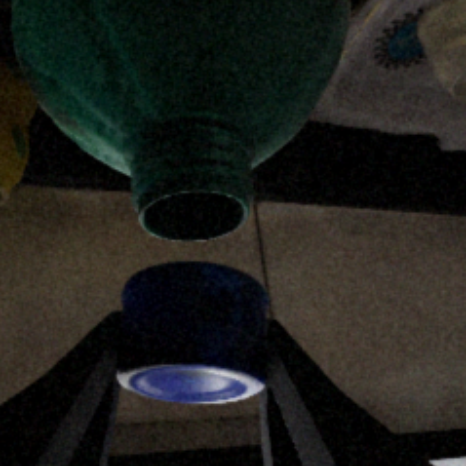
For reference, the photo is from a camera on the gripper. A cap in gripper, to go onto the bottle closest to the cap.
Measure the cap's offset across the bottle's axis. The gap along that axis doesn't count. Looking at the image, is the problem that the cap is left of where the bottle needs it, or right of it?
It's left of it.
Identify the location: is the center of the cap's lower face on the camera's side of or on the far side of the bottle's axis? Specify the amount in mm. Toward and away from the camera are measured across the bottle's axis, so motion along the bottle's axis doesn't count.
8.6 mm to the far side
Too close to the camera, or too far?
Too far.
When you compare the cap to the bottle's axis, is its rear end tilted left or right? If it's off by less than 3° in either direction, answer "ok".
Left
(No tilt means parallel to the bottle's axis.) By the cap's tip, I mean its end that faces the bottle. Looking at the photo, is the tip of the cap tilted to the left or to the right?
To the right.
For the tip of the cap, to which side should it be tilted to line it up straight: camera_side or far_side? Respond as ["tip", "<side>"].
["tip", "camera_side"]
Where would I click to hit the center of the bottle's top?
(194, 218)
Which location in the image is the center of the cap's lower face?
(195, 295)
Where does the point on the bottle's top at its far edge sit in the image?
(195, 242)
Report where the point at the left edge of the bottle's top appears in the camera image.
(137, 222)
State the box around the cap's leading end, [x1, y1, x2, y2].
[122, 260, 268, 323]
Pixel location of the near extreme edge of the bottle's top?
(192, 188)
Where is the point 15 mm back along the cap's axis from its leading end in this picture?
(192, 360)
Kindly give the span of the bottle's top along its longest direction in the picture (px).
112
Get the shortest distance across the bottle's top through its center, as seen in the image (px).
53
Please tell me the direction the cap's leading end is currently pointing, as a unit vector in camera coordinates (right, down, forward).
[0.03, -0.77, 0.64]
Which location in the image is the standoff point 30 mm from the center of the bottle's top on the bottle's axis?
(202, 346)
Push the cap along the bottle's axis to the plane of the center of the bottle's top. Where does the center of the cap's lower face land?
(191, 234)
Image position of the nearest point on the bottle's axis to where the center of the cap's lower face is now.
(198, 282)
